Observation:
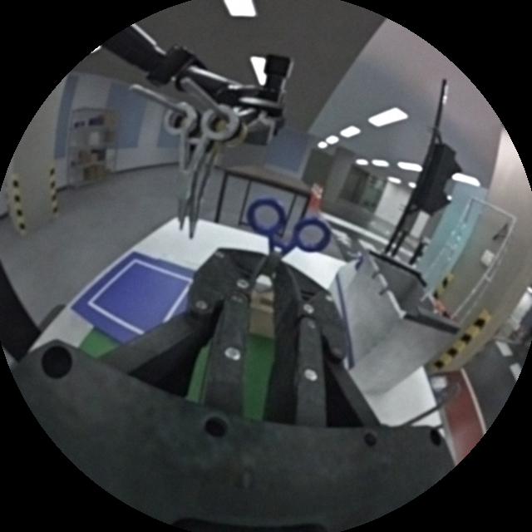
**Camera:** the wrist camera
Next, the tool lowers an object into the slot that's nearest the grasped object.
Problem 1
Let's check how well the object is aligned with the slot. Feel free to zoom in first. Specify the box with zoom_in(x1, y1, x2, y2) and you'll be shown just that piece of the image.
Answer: zoom_in(180, 200, 330, 350)
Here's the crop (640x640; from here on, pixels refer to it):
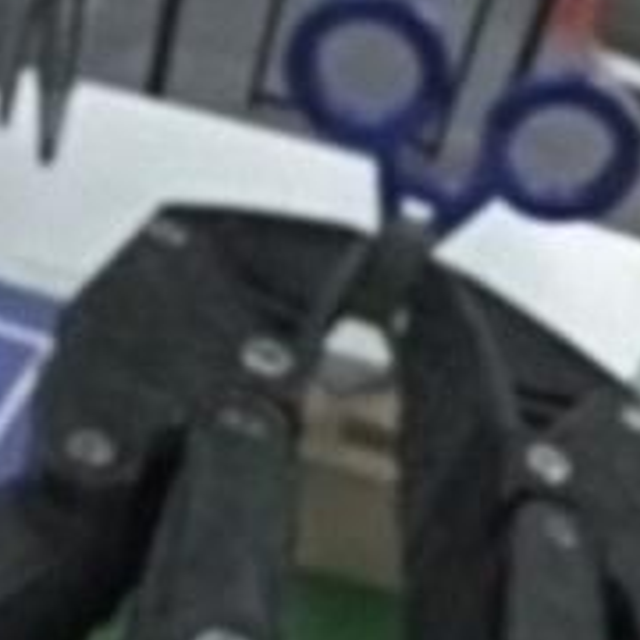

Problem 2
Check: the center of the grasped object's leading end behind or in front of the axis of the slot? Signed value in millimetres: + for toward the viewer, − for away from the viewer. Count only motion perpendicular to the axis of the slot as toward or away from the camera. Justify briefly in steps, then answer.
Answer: Bottom at (332, 390), slot at (404, 445)
Gap along the axis ≈ 3.7 mm
Pushed straight in, it lands at (328, 403)
Its miss has a component of 13.9 px away from the viewer
Scale that way ≈ 3.14 px/mm
Offset = 13.9 / 3.14 = 4.4 mm
Answer: -4.4

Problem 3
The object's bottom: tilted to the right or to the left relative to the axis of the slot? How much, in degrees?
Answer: 6° left

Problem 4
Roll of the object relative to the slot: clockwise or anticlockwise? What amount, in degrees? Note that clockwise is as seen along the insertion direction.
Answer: 1° clockwise

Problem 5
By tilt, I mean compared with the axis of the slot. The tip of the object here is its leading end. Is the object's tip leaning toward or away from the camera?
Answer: It's leaning away from the camera.

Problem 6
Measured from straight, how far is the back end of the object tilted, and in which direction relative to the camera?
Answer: 4°, toward the camera

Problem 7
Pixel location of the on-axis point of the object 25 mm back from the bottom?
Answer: (373, 304)

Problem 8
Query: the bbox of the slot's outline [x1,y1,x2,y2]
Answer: [337, 414, 467, 477]

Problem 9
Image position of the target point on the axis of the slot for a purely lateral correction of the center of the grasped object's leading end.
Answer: (409, 433)
